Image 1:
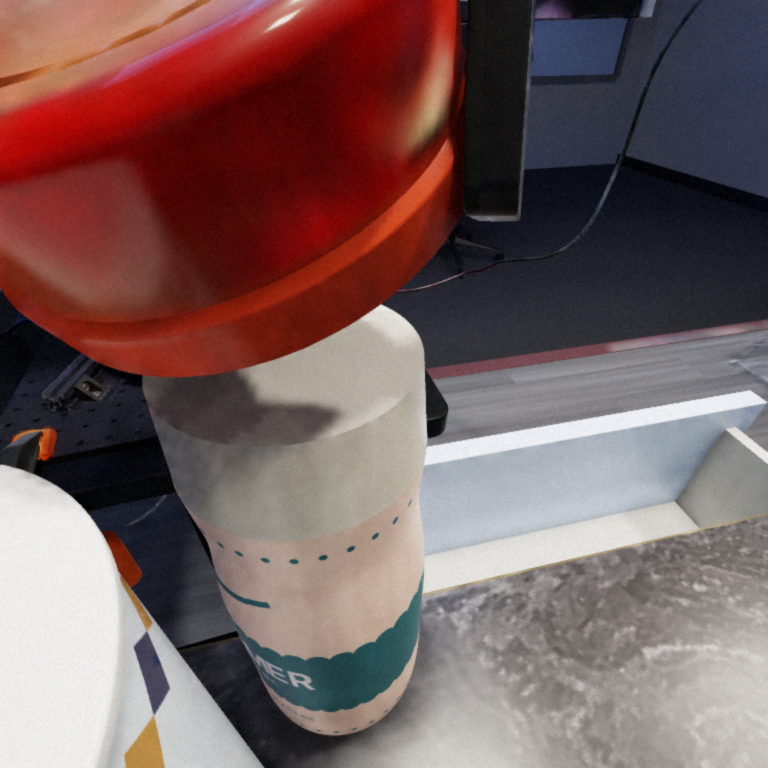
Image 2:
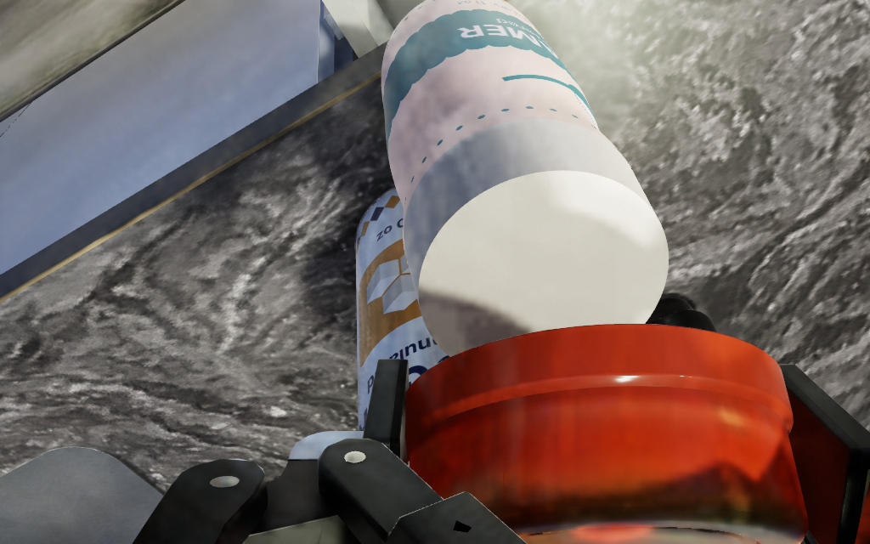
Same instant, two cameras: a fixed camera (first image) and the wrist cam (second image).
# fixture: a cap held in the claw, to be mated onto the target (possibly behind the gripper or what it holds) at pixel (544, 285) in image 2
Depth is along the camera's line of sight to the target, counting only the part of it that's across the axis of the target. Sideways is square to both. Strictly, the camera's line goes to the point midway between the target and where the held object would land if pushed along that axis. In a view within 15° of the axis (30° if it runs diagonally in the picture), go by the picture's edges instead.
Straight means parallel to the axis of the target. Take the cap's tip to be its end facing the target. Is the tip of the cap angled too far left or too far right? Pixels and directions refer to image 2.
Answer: Too far right
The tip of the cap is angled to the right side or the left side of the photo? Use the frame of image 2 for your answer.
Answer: It is angled to the right side.
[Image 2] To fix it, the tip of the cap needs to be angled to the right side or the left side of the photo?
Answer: It needs to be angled to the left side.
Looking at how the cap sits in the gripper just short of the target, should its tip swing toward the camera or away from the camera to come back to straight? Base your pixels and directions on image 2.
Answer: Its tip should swing 22° away from the camera.
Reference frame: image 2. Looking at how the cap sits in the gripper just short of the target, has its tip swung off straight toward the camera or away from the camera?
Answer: Its tip has swung 22° toward the camera.
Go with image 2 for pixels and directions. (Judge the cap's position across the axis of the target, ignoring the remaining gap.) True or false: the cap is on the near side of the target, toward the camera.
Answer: False
